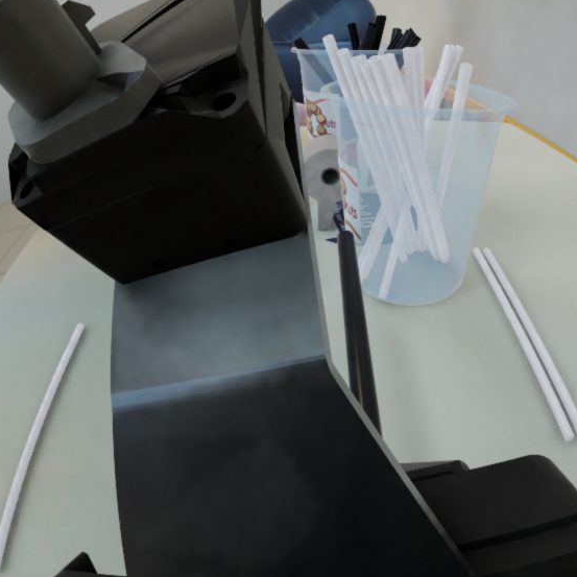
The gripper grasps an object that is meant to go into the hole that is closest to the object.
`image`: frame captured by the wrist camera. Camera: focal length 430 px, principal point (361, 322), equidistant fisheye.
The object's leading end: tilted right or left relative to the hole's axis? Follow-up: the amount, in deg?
1° right

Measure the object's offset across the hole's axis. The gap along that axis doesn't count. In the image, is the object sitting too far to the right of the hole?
Yes

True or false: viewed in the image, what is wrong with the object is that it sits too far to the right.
True
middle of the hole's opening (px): (330, 176)
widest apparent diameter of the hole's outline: 16 px
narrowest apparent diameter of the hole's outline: 14 px
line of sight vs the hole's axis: 22°
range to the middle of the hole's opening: 39.0 cm

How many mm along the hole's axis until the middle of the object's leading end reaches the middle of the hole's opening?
Hard to tell at this size: about 107 to 147 mm. A closer look would settle it.
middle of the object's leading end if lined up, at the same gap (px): (336, 238)
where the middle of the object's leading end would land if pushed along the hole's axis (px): (336, 176)
